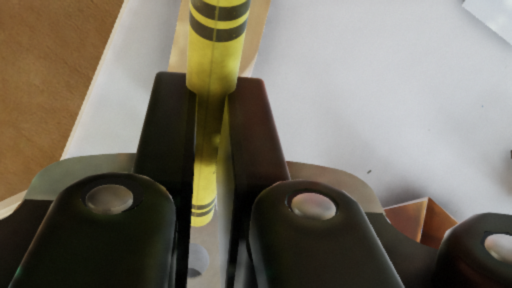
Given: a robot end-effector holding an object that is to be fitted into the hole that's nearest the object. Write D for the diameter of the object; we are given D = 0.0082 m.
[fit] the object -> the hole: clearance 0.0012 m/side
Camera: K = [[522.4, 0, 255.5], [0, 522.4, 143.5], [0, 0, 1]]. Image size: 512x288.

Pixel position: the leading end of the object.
x=196, y=211
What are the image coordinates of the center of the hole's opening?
x=190, y=259
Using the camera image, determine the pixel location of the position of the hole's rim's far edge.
x=192, y=242
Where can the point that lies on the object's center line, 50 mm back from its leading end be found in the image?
x=210, y=89
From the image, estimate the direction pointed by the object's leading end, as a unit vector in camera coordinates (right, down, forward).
[-0.14, 0.52, 0.84]
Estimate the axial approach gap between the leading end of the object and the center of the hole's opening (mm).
24.9 mm
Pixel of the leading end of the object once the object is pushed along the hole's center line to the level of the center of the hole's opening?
x=191, y=253
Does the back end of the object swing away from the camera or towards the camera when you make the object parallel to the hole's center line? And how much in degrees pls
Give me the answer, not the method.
away, 4.4 deg
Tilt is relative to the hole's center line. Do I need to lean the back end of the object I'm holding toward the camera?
No.
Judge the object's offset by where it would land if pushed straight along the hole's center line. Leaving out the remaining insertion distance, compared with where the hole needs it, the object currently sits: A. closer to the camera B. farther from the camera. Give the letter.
B
